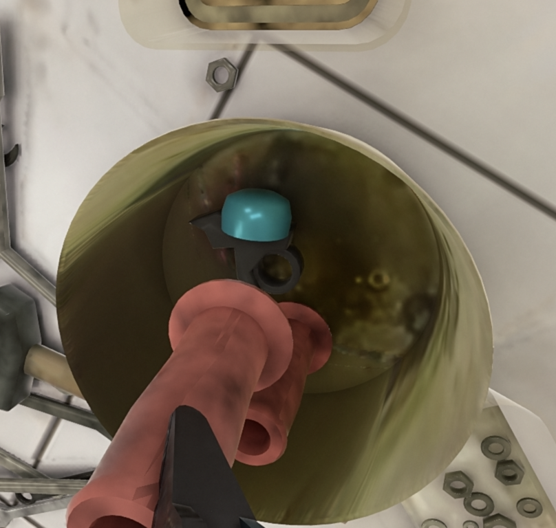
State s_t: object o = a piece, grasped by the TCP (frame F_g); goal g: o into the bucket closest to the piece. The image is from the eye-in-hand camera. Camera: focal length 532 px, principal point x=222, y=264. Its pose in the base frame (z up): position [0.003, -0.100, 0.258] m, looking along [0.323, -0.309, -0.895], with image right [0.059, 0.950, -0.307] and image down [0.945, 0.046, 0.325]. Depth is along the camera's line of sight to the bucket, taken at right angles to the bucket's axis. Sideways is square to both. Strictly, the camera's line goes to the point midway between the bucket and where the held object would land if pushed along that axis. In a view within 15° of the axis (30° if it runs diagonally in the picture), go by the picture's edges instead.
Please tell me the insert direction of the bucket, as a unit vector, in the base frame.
[0.00, 0.00, -1.00]
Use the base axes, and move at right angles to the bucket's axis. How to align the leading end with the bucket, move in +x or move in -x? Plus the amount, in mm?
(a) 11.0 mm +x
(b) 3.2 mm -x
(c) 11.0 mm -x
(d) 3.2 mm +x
a
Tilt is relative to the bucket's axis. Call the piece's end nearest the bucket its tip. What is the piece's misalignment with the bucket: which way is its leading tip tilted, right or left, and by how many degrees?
Left, 4 degrees
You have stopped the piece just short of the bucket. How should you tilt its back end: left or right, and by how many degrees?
Left, 4°
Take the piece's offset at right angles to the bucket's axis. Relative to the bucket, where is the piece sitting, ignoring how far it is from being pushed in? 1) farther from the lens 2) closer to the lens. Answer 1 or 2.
2
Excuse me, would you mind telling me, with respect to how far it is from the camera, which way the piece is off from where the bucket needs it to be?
Too near the camera
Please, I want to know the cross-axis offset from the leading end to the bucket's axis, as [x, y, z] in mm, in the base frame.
[11.0, 1.7, 0.0]
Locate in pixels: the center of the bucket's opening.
x=248, y=345
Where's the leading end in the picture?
x=231, y=335
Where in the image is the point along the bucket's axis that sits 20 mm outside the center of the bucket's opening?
x=232, y=373
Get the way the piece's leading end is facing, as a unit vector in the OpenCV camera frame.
[0.26, -0.37, 0.89]
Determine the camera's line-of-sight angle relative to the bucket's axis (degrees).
32 deg
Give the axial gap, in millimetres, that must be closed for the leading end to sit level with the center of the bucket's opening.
13.7 mm
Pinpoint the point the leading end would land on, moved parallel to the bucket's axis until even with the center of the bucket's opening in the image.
x=242, y=318
